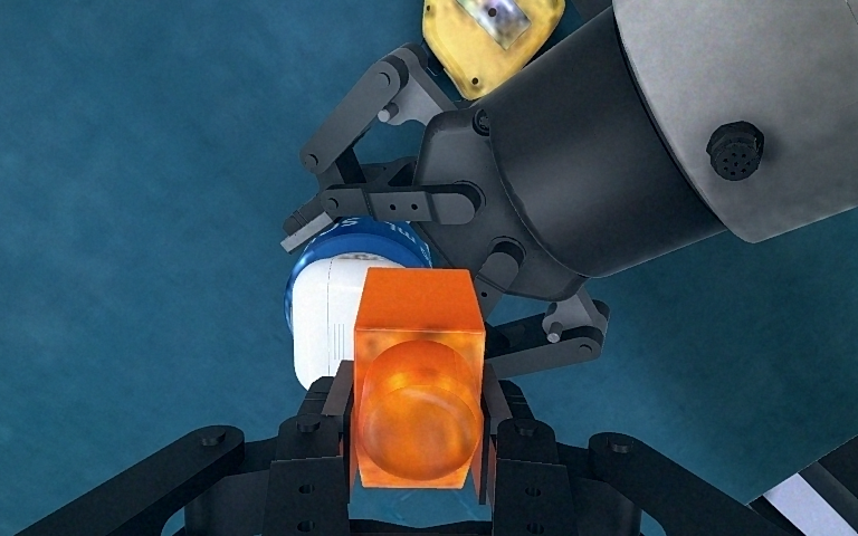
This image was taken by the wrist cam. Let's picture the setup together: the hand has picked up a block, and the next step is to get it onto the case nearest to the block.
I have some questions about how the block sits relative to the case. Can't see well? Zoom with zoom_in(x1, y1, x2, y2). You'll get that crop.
zoom_in(260, 126, 670, 536)
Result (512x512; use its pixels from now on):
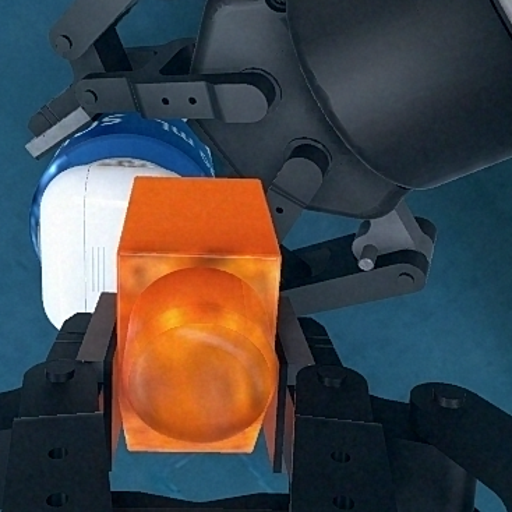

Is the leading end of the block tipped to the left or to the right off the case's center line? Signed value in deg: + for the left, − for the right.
0

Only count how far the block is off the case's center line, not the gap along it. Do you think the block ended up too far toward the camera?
Yes

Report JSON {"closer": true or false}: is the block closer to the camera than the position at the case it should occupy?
{"closer": true}

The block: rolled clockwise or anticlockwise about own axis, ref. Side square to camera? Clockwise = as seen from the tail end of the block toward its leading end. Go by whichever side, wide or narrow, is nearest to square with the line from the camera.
Clockwise

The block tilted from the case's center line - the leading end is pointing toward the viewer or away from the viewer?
Toward

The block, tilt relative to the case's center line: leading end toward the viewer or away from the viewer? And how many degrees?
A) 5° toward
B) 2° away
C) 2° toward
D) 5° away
C

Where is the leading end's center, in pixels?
(194, 294)

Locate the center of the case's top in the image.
(116, 270)

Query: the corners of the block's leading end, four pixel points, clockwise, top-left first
(134, 175), (261, 178), (246, 399), (134, 397)

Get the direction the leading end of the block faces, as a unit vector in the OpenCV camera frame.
[-0.02, -0.33, 0.94]

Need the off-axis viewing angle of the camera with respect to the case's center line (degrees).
26°

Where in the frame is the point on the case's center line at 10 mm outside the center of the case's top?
(112, 286)

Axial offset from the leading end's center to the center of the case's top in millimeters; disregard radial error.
24.0 mm

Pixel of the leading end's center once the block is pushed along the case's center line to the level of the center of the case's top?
(194, 254)
